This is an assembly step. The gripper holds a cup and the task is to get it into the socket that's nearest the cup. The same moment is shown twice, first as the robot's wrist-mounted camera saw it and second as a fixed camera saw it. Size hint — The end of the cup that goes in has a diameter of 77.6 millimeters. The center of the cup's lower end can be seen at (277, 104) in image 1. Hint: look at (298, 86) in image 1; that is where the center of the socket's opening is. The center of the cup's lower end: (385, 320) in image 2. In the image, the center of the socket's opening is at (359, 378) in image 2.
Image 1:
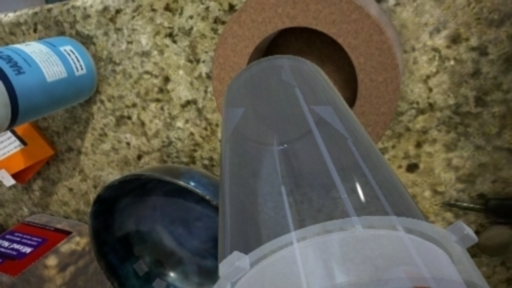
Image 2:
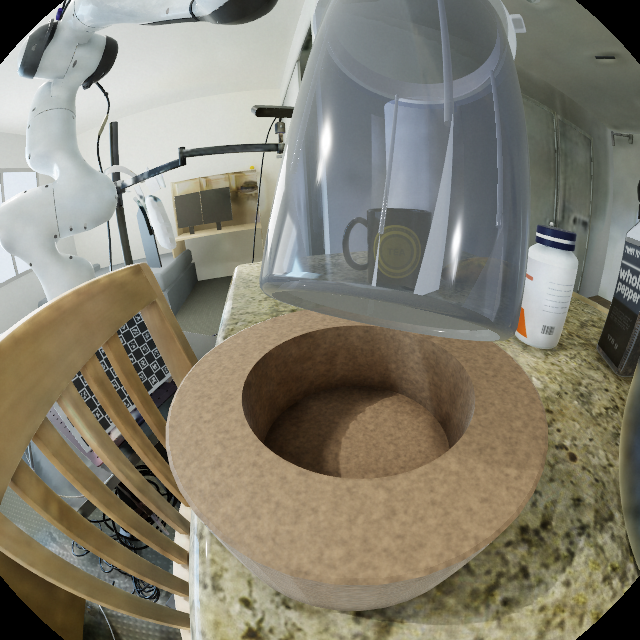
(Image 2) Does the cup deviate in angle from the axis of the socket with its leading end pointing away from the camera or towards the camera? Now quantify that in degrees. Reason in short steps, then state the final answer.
If it were straight, the cup would be seen about 64° from end-on
It's seen about 95° from end-on
Its rear end leans 95 - 64 = 31° away from the camera, so its leading end points towards the camera
=> 31 deg towards
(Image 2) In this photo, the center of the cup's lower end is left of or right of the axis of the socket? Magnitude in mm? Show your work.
Leading end at (385, 320), socket at (359, 378)
Gap along the axis ≈ 25.1 mm
Pushed straight in, it lands at (380, 389)
Its miss has a component of 22.1 px right
Scale that way ≈ 2.97 px/mm
Offset = 22.1 / 2.97 = 7.4 mm
=> 7.4 mm right
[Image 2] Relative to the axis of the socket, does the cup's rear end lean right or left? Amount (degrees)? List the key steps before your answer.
Leading end at (385, 320)
50 mm back along its center line: (407, 170)
If it were straight, that would be at (384, 133)
The difference has a component of 28.1 px right
At about 3.47 px/mm, that's 28.1 / 3.47 = 8.1 mm
Its rear end leans asin(8.1 / 50) = 9° that way, so its leading end points left
=> 9 deg right
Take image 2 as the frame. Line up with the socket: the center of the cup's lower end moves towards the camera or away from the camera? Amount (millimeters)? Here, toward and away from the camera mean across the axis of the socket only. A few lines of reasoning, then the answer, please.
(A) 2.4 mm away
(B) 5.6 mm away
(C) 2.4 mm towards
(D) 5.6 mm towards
Image 2: leading end at (385, 320), socket at (359, 378)
Image 1: leading end at (277, 104), socket at (298, 86)
Let g be the gap along the axis, d the offset away from image 2's camera, and s the offset to the right in image 2
s ≈ 7.5 mm
In image 2 it looks 16.3 mm out along the axis: 0.79 g + 0.61 d - 0.03 s = 16.3
In image 1 it looks -1.4 mm across the axis (down is positive): 0.88 d + 0.47 s = -1.4
Solving: g = 25.2 mm, d = -5.6 mm
=> B
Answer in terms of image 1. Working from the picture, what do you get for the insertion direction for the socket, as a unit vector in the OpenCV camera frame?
[0.35, -0.37, 0.86]
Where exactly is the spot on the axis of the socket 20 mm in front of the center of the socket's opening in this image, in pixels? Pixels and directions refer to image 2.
(360, 326)
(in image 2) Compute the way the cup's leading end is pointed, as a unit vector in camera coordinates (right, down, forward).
[-0.20, 0.98, -0.05]
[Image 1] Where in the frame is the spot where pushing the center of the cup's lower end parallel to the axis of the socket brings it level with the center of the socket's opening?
(288, 93)
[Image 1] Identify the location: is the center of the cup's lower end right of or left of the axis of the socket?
Left
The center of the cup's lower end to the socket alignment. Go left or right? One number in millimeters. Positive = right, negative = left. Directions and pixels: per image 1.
7.2
